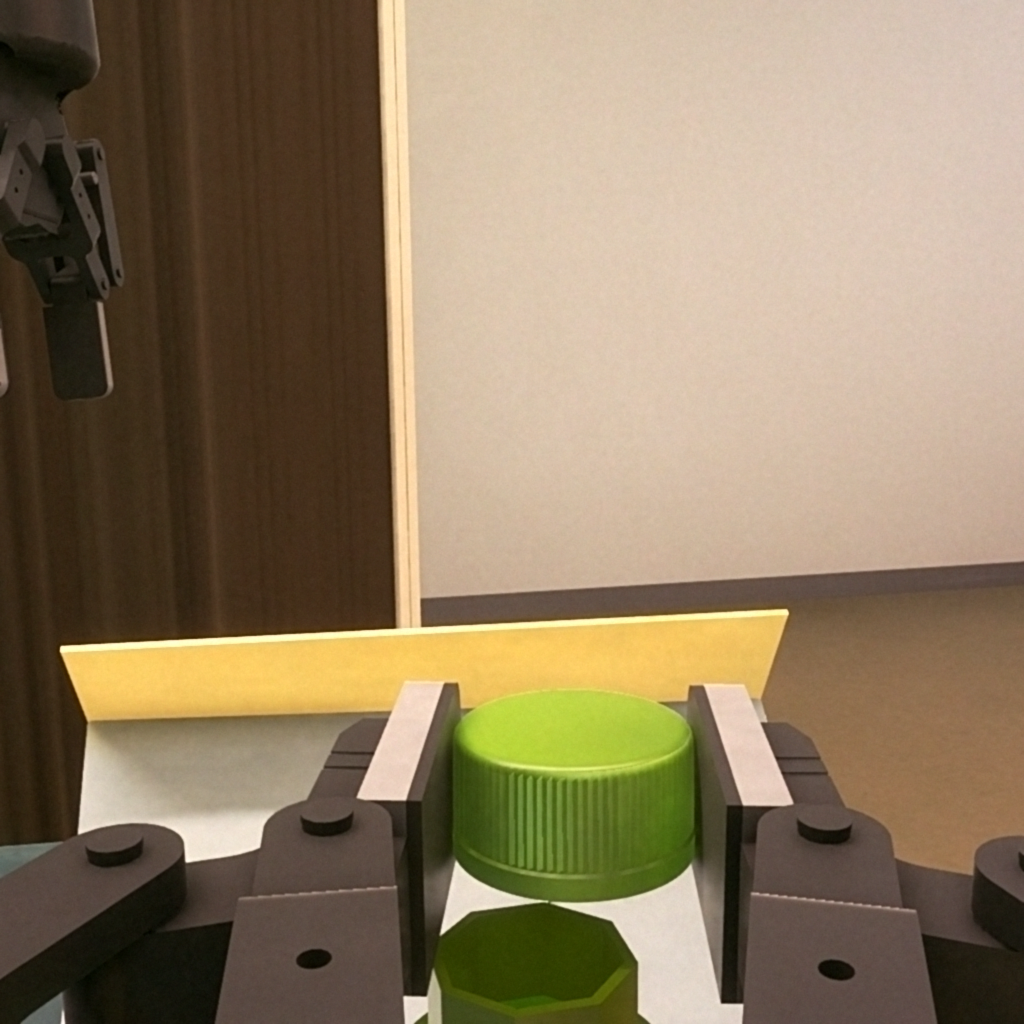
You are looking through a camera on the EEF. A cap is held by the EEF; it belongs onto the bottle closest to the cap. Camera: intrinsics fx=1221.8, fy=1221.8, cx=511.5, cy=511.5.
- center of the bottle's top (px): (531, 954)
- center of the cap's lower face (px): (573, 844)
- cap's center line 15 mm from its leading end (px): (572, 730)
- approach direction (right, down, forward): [0.01, 0.98, 0.18]
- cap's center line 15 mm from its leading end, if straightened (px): (572, 730)
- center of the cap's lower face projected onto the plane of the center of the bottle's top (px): (573, 902)
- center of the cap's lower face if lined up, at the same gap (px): (530, 892)

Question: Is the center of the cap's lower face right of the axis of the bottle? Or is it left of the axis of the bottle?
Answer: right

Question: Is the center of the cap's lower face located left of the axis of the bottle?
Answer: no

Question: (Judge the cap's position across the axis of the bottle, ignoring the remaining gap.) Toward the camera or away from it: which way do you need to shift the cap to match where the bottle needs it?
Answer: Toward

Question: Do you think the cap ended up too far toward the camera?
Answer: No
